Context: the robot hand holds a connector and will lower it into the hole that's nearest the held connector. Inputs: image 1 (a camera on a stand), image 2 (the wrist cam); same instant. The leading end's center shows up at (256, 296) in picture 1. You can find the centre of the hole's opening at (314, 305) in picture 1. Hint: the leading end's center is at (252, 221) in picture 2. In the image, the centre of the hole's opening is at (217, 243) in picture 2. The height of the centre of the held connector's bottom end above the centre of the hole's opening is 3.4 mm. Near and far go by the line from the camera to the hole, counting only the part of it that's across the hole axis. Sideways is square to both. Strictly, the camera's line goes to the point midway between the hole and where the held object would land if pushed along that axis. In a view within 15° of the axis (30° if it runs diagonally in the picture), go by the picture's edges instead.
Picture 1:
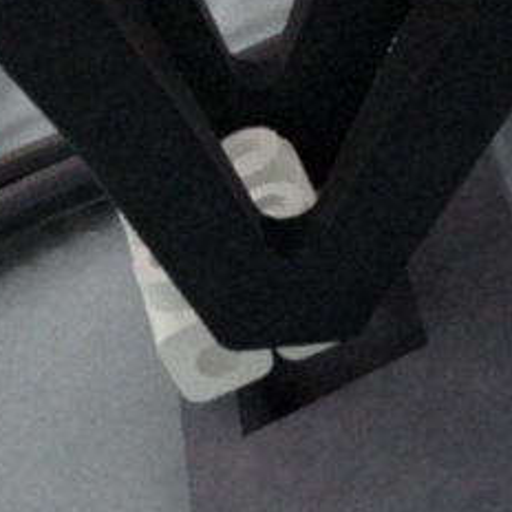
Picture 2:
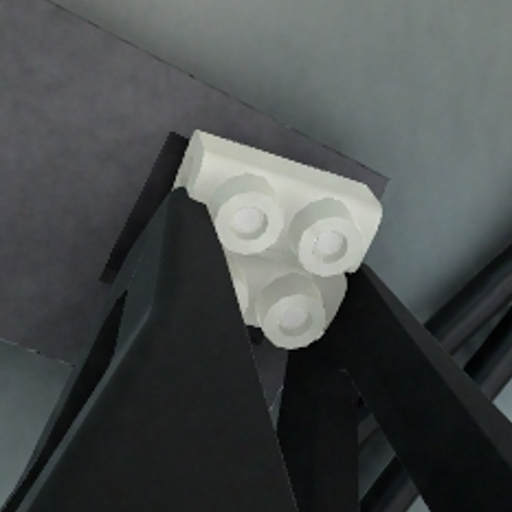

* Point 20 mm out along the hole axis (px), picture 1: (210, 197)
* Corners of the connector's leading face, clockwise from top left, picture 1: (154, 270), (313, 197), (373, 326), (192, 407)
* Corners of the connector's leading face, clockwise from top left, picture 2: (195, 125), (360, 179), (302, 305), (143, 264)
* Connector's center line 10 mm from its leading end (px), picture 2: (266, 257)
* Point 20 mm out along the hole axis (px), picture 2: (250, 285)
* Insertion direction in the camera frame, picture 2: [-0.26, -0.23, 0.94]
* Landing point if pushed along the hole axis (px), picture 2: (247, 216)
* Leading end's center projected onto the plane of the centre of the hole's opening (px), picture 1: (272, 313)
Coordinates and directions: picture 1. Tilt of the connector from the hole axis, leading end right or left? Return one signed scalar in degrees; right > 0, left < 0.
-13
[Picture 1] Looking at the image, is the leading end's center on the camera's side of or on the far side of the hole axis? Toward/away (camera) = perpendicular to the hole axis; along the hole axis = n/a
Far side
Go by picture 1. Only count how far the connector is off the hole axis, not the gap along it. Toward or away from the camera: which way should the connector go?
Toward the camera
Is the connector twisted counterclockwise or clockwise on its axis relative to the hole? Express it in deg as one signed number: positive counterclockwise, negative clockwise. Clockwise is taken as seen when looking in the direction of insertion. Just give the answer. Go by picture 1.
8
